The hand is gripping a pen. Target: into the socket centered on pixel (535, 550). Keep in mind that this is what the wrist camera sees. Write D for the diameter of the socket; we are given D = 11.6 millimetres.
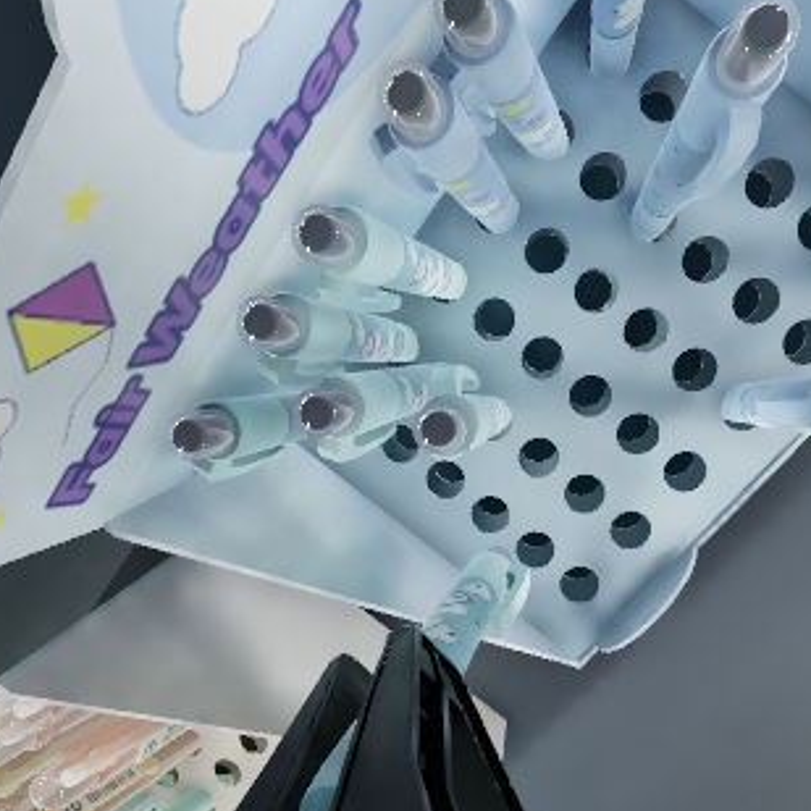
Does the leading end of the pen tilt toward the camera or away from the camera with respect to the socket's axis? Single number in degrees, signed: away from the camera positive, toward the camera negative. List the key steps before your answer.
Leading end at [498, 560]
50 mm back along its center line: [460, 619]
If it were straight, that would be at [481, 638]
The difference has a component of 14.8 px toward the camera
At about 4.41 px/mm, that's 14.8 / 4.41 = 3.4 mm
Its back end leans asin(3.4 / 50) = 4° that way, so its leading end points away from the camera
Answer: 4
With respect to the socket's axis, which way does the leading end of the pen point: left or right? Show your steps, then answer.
Leading end at [498, 560]
50 mm back along its center line: [460, 619]
If it were straight, that would be at [481, 638]
The difference has a component of 23.1 px left
At about 4.85 px/mm, that's 23.1 / 4.85 = 4.8 mm
Its back end leans asin(4.8 / 50) = 6° that way, so its leading end points right
Answer: Right
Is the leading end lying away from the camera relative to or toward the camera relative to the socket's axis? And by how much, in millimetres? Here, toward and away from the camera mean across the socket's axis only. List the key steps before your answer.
Leading end at [498, 560], socket at [535, 550]
Gap along the axis ≈ 29.7 mm
Pushed straight in, it lands at [504, 528]
Its miss has a component of 17.5 px toward the camera
Scale that way ≈ 3.19 px/mm
Offset = 17.5 / 3.19 = 5.5 mm
Answer: 5.5 mm toward
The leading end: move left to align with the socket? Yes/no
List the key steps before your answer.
Leading end at [498, 560], socket at [535, 550]
Gap along the axis ≈ 29.7 mm
Pushed straight in, it lands at [504, 528]
Its miss has a component of 33.0 px left
Scale that way ≈ 3.39 px/mm
Offset = 33.0 / 3.39 = 9.7 mm
Answer: No
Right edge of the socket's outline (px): [554, 552]
